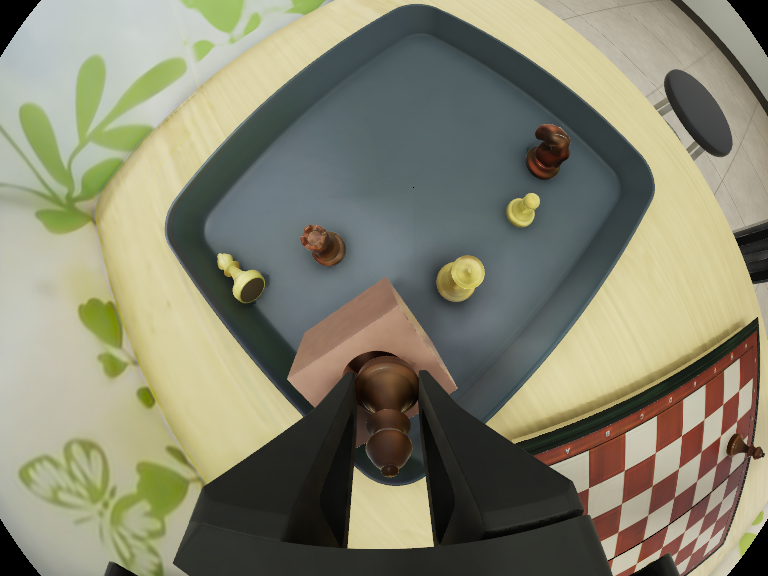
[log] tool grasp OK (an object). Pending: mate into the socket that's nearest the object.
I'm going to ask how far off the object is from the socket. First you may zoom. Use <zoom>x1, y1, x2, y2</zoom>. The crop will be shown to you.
<zoom>300, 310, 500, 510</zoom>
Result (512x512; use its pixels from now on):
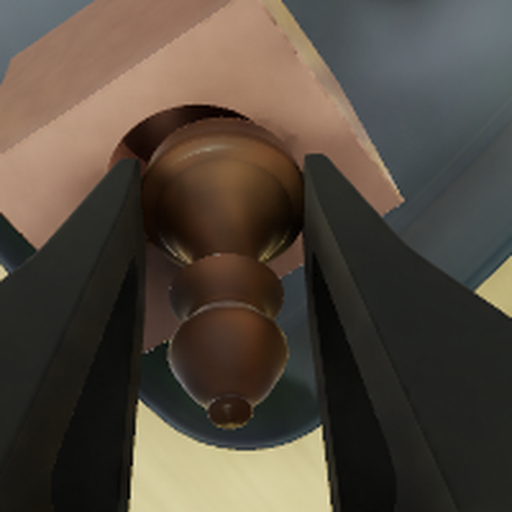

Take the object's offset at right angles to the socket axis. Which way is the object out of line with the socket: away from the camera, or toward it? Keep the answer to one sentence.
It is out of line toward the camera.

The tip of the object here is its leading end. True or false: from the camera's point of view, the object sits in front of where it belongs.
True

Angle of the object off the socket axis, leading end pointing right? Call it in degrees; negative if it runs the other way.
4

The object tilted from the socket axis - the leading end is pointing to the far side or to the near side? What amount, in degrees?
far side, 1°
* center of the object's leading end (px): [222, 183]
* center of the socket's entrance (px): [195, 182]
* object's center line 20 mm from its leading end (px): [225, 258]
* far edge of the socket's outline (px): [206, 251]
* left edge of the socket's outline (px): [108, 194]
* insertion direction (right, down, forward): [-0.09, -0.25, 0.96]
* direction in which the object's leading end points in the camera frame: [-0.01, -0.24, 0.97]
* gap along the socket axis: 3.2 mm
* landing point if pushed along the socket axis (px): [220, 172]
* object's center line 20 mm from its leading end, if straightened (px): [236, 259]
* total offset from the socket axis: 4.5 mm
